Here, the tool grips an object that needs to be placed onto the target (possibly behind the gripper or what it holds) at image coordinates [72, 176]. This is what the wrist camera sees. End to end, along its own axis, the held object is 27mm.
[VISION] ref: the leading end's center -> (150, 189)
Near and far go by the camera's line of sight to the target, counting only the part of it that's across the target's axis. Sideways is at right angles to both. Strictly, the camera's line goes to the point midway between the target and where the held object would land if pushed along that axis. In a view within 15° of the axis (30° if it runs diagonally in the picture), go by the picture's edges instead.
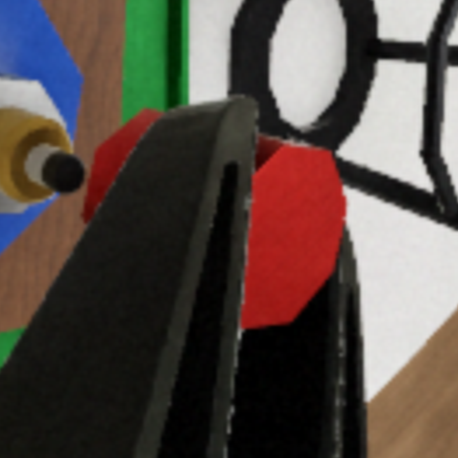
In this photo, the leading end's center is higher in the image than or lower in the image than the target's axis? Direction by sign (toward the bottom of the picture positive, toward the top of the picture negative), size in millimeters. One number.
-2.7
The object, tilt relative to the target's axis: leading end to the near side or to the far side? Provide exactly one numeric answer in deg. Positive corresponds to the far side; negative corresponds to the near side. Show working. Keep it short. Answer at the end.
If it were straight, the object would be seen about 45° from end-on
It's seen about 43° from end-on
Its back end leans 45 - 43 = 2° to the near side, so its leading end points to the far side
Answer: +2
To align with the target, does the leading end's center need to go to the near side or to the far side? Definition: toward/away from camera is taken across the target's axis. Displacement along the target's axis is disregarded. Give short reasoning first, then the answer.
Leading end at (150, 189), target at (72, 176)
Gap along the axis ≈ 16.3 mm
Pushed straight on, it lands at (85, 164)
Its miss has a component of 8.0 px to the far side
Scale that way ≈ 4.71 px/mm
Offset = 8.0 / 4.71 = 1.7 mm
Answer: Near side
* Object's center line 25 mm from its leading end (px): (276, 235)
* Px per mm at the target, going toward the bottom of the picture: 6.0
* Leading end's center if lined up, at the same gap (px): (136, 203)
